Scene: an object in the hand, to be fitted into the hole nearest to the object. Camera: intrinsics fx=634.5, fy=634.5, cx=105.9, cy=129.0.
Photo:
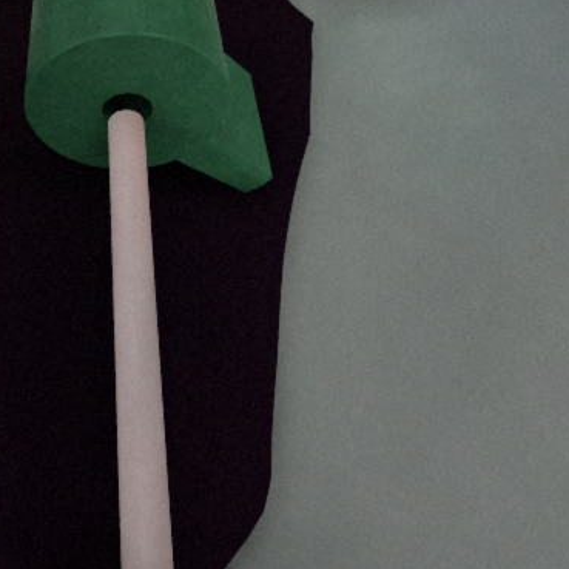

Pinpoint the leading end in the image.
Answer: (125, 118)
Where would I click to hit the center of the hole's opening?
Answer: (127, 110)
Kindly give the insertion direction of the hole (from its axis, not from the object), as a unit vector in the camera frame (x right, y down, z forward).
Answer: [-0.01, -0.78, 0.63]
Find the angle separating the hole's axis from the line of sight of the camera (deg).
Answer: 49°
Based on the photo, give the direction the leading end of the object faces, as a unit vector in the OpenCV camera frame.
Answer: [-0.02, -0.84, 0.54]
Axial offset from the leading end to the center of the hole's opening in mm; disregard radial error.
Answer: 2.3 mm
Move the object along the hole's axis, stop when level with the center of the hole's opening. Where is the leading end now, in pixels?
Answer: (125, 110)
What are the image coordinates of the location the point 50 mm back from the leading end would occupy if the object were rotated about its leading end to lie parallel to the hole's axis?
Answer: (134, 317)
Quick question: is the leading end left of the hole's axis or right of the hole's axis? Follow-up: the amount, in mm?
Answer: Left, 0.5 mm
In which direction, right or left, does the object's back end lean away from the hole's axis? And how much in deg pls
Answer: 0°
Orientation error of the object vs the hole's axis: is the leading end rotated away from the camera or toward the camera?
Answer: Toward
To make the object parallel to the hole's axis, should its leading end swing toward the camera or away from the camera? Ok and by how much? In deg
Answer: Away, 7°
